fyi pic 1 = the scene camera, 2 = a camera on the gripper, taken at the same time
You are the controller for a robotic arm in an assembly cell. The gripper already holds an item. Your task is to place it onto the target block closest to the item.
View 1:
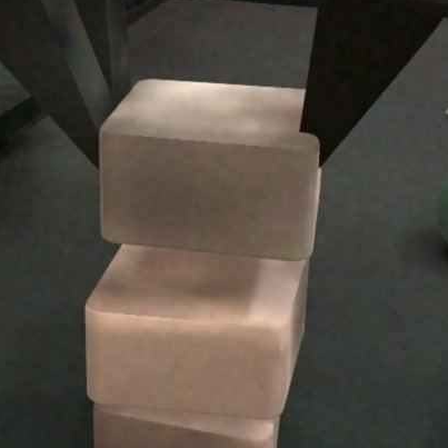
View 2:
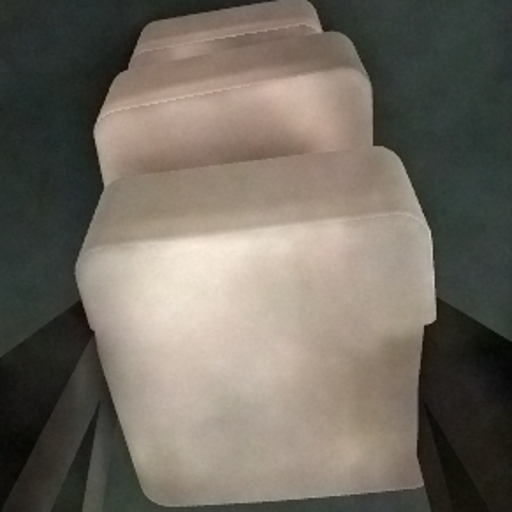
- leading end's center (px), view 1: [214, 214]
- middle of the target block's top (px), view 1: [204, 270]
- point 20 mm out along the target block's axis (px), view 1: [207, 180]
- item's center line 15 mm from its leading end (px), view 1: [216, 141]
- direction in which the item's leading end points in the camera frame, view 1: [-0.03, 0.95, 0.31]
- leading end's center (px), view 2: [268, 293]
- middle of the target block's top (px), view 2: [244, 210]
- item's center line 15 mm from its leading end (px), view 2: [271, 354]
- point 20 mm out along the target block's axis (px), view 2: [245, 278]
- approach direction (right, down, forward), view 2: [-0.03, -0.42, 0.91]
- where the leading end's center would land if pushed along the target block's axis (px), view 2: [265, 241]
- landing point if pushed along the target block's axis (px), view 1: [212, 283]
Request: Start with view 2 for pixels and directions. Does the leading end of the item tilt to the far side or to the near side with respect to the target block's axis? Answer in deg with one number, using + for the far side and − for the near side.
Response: +2
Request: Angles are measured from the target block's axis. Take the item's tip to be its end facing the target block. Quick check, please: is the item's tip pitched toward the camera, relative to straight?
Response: No
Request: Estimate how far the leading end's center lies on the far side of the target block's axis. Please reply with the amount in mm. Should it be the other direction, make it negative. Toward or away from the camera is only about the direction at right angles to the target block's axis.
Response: +5
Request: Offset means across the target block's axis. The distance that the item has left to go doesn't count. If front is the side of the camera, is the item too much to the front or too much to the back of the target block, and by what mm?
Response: Too much to the back, 5 mm.
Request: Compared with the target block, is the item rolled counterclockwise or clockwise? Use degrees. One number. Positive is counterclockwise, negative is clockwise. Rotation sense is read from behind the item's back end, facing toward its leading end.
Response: -1
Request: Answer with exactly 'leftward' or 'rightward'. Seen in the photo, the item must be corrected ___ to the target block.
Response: leftward
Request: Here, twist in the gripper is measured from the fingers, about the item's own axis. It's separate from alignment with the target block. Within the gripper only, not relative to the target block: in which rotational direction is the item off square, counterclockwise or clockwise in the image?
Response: Counterclockwise
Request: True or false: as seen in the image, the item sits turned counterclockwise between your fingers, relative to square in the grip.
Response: True
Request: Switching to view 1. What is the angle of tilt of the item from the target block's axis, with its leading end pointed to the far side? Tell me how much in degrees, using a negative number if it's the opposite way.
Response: -2
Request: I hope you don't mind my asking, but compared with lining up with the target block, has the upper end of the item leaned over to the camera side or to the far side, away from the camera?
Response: Far side
